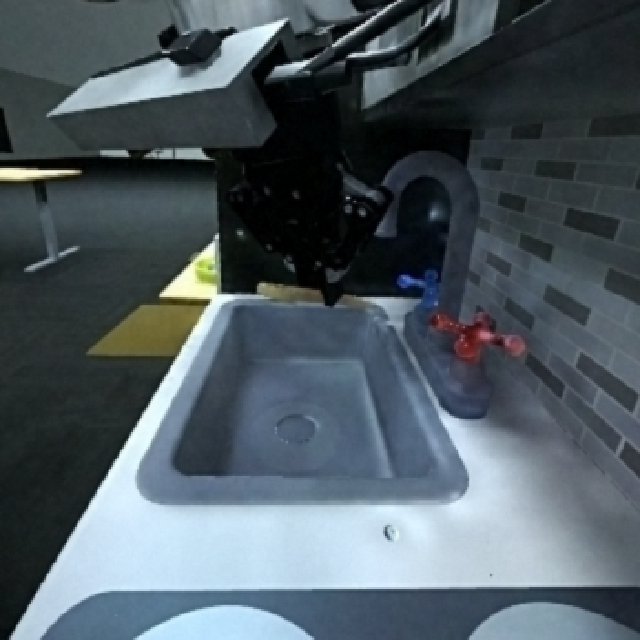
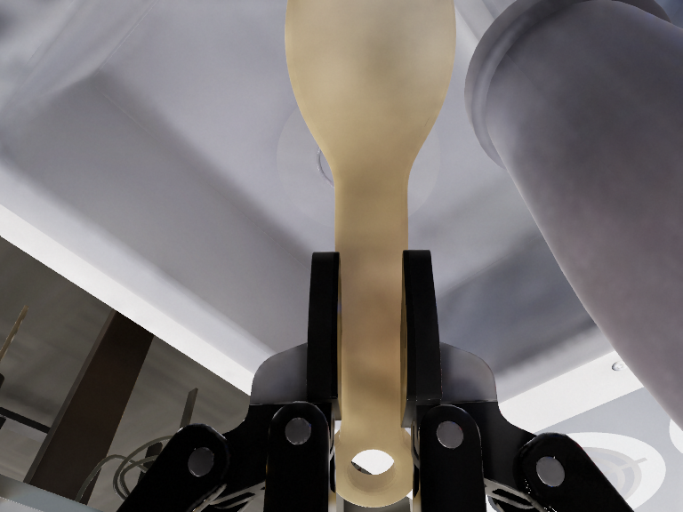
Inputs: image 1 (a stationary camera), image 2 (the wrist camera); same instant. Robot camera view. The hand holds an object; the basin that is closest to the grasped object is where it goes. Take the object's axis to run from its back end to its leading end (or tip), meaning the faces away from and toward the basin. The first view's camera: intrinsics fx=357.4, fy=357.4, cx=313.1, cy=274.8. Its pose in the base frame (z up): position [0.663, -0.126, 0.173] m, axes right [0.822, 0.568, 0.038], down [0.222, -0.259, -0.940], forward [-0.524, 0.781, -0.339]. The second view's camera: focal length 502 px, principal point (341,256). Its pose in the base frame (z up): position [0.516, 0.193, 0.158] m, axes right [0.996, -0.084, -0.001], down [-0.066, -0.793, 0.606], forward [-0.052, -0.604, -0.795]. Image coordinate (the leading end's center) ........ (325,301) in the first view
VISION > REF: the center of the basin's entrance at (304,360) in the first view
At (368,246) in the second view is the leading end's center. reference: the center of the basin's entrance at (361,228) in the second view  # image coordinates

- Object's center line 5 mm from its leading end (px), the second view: (369,251)
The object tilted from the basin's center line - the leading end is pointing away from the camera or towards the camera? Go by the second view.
Away
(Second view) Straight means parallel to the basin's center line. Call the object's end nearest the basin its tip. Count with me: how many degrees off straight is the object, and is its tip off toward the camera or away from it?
21 degrees, away from the camera.
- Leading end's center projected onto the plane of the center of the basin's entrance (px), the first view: (322,348)
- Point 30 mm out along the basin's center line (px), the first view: (305,329)
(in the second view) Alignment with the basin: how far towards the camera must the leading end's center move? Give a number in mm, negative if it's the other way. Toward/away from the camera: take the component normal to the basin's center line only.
-26
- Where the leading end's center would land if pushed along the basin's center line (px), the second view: (363,166)
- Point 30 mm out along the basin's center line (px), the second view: (364,279)
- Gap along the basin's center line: 47 mm
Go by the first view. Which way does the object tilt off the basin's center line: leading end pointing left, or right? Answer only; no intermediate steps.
Left
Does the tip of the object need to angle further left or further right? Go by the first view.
Further right
